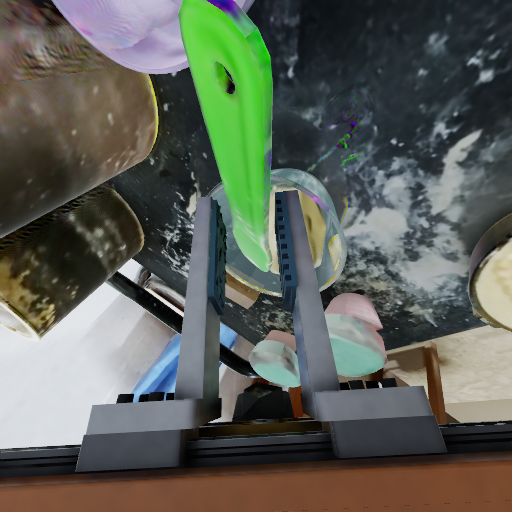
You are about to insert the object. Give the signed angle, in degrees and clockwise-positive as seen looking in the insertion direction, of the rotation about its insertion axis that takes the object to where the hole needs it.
-12.4°
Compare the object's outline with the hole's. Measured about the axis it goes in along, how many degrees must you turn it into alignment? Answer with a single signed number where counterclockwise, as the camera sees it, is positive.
+12.4 degrees
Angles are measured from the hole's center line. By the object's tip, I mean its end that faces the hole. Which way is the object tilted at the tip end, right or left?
Right
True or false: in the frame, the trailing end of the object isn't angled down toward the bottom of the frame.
False
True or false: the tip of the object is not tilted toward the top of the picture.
False
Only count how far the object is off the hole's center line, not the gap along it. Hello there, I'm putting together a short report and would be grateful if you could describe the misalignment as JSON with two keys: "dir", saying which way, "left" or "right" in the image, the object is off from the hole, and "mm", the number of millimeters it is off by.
{"dir": "right", "mm": 10.8}
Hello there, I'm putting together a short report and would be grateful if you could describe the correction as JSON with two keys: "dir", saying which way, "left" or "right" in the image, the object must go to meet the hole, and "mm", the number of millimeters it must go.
{"dir": "left", "mm": 10.8}
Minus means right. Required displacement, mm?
10.8 mm
